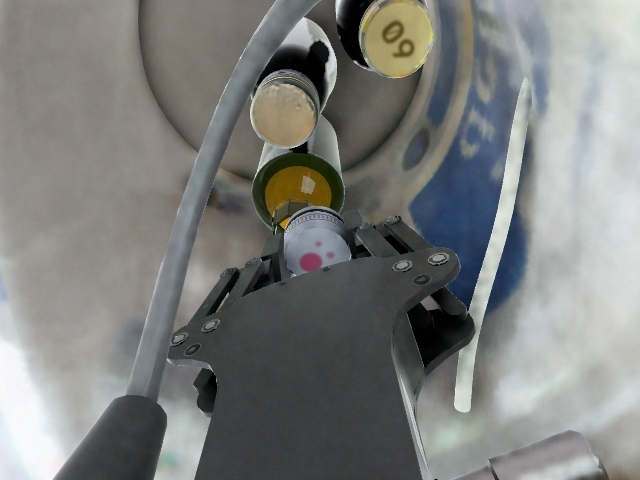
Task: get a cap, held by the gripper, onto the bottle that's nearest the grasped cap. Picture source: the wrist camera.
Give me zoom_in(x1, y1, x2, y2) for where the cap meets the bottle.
zoom_in(220, 140, 380, 300)
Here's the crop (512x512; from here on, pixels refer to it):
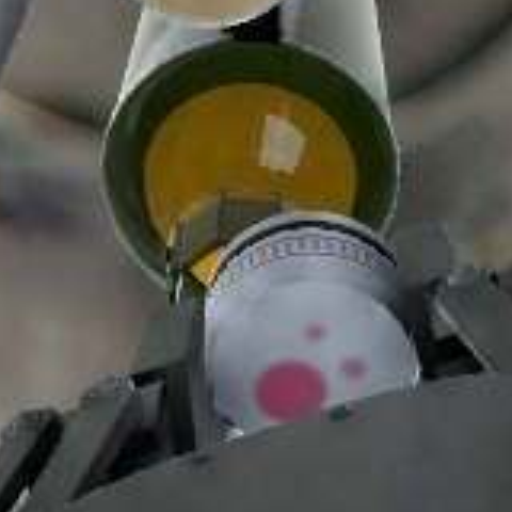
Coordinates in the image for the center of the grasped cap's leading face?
[308, 303]
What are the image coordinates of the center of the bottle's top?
[243, 306]
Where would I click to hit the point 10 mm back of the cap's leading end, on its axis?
[310, 338]
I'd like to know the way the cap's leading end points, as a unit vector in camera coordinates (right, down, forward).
[-0.04, -0.49, 0.87]
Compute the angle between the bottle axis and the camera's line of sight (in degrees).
34
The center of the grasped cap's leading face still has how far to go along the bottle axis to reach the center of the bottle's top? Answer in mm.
4.0 mm
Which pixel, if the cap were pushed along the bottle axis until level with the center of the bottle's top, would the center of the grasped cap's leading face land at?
[308, 287]
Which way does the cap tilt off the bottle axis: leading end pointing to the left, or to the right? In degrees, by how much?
2 deg left
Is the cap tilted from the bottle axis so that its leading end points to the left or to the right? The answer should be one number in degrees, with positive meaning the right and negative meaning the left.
-2
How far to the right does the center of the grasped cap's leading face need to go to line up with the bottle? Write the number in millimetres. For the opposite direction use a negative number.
-9.4
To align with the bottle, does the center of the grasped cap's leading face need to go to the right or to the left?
Left
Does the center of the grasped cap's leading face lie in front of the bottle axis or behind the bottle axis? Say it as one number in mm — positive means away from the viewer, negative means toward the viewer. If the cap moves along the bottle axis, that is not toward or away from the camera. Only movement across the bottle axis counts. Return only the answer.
-3.8
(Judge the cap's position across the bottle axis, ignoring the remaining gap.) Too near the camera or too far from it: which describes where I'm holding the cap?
Too near the camera.
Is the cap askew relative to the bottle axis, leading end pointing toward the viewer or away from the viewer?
Away
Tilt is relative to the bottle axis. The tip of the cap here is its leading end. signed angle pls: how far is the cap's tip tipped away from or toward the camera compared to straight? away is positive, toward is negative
+5°
